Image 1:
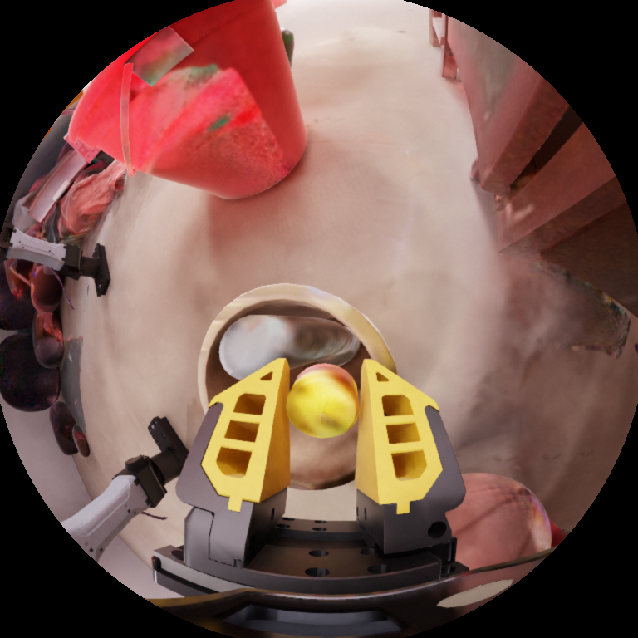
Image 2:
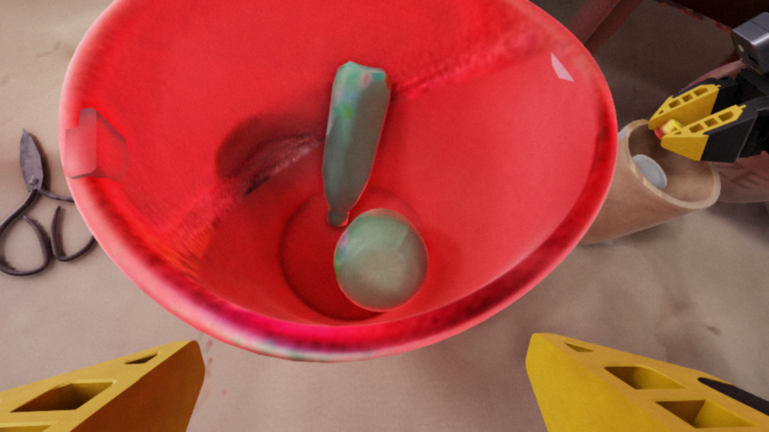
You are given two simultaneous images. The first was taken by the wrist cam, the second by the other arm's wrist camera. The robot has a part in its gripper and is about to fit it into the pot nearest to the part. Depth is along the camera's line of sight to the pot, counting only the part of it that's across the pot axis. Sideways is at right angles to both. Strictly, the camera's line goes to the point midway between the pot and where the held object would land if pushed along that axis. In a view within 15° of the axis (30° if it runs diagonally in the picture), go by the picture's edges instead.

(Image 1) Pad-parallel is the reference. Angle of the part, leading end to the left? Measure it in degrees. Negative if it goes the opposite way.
-4
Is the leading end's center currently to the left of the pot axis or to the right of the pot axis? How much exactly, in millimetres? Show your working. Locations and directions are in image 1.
Leading end at (325, 393), pot at (279, 402)
Gap along the axis ≈ 6.0 mm
Pushed straight in, it lands at (328, 389)
Its miss has a component of 49.3 px to the right
Scale that way ≈ 1.81 px/mm
Offset = 49.3 / 1.81 = 27.2 mm
Answer: 27.2 mm right
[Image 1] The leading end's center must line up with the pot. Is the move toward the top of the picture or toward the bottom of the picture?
down
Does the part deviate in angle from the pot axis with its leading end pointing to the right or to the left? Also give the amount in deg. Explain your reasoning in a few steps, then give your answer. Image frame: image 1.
Leading end at (325, 393)
10 mm back along its center line: (323, 403)
If it were straight, that would be at (319, 400)
The difference has a component of 3.7 px to the right
At about 2.23 px/mm, that's 3.7 / 2.23 = 1.7 mm
Its back end leans asin(1.7 / 10) = 10° that way, so its leading end points to the left
Answer: 10° left
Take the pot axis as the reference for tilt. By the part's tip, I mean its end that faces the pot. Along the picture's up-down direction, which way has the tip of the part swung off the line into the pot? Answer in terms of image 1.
Upward
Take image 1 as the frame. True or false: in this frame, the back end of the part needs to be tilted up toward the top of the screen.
True
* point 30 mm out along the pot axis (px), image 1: (250, 423)
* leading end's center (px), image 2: (664, 137)
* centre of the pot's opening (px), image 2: (671, 160)
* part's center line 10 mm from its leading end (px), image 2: (673, 131)
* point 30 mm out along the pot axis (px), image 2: (699, 145)
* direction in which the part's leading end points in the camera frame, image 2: [-0.33, 0.50, 0.80]
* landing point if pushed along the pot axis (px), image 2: (659, 140)
